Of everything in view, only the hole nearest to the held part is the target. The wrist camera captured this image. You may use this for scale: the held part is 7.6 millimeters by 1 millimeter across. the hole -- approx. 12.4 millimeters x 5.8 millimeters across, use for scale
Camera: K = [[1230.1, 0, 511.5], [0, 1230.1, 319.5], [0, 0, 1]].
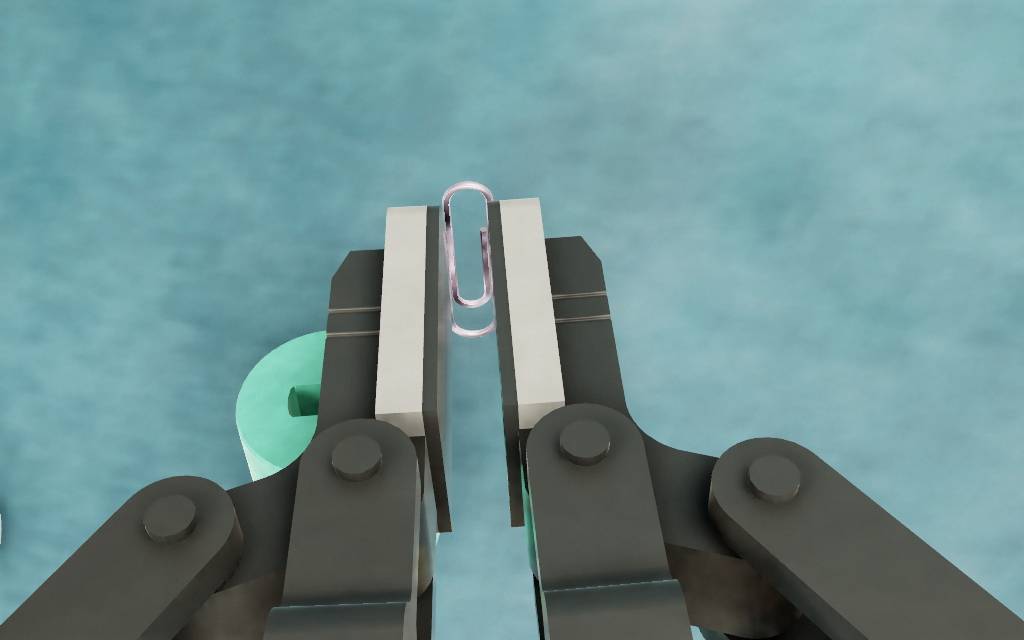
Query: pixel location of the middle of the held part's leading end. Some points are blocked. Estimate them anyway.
(475, 336)
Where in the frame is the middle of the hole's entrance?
(331, 398)
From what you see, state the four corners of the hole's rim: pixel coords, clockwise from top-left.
(288, 386), (374, 379), (374, 410), (286, 417)
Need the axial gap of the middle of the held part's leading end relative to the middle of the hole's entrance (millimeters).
5.4
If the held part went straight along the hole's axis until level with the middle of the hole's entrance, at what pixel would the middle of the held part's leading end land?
(476, 361)
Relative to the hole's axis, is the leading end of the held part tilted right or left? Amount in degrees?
1° right
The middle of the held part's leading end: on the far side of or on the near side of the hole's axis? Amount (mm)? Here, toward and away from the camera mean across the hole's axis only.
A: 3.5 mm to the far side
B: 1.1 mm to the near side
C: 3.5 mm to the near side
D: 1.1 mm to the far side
A
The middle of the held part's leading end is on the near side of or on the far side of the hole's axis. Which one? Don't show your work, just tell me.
far side
